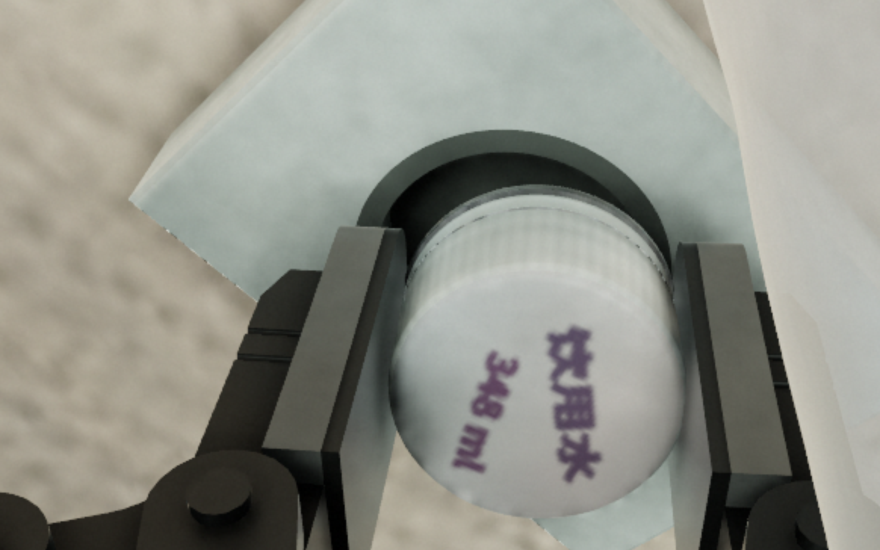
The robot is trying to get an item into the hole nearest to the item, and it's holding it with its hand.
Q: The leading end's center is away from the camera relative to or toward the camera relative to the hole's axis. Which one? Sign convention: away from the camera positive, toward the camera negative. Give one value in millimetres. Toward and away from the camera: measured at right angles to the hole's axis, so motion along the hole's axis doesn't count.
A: -1.7
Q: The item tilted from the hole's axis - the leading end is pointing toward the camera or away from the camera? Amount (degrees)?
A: Away, 9°
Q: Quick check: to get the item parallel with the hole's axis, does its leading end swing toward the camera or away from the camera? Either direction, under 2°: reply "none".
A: Toward
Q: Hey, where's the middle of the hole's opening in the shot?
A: (510,271)
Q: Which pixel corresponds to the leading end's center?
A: (538,311)
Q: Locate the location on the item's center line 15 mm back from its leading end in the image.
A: (532,380)
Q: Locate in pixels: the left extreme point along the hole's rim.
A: (375,256)
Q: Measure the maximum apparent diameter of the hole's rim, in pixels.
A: 272 px
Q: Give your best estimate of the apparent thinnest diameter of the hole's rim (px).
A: 221 px
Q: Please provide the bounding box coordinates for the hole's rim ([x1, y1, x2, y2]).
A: [375, 152, 646, 375]
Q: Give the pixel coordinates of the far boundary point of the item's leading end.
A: (524,425)
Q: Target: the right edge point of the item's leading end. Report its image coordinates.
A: (674,326)
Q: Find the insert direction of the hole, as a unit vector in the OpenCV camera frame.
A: [0.08, -0.59, 0.81]
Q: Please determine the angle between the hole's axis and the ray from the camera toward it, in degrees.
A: 35°
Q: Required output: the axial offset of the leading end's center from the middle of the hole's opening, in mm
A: 9.6 mm
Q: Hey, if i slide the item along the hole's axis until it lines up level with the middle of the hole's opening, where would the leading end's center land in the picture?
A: (542,263)
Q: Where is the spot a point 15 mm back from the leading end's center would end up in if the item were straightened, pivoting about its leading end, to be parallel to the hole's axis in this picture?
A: (529,398)
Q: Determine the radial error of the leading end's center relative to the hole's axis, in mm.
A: 4.1 mm
